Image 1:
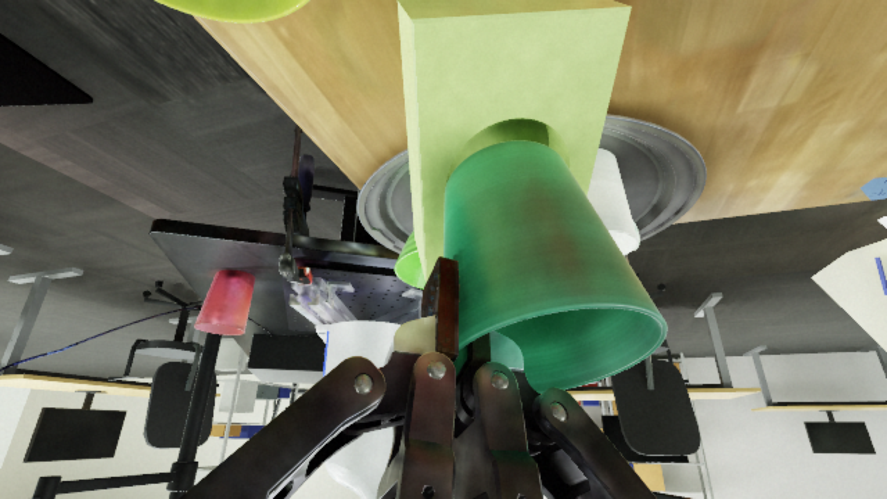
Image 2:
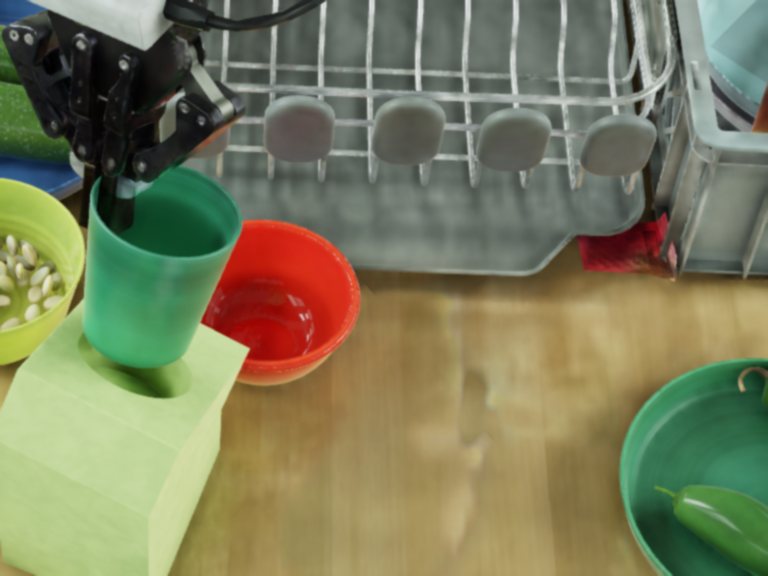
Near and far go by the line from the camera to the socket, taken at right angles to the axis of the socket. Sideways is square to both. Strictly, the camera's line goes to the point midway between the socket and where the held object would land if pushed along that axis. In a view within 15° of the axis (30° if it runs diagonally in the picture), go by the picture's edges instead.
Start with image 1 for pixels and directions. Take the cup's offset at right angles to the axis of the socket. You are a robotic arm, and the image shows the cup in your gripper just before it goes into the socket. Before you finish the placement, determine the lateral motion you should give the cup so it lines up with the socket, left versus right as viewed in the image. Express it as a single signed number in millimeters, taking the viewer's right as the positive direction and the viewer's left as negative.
+3.1 mm
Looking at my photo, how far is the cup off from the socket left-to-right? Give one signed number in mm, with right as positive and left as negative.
-3.1 mm
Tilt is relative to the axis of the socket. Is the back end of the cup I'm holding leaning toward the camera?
No.
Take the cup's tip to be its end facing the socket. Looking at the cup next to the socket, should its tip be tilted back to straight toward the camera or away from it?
Its tip should be tilted back away from the camera.
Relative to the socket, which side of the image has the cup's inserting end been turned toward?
Right
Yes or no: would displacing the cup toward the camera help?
No
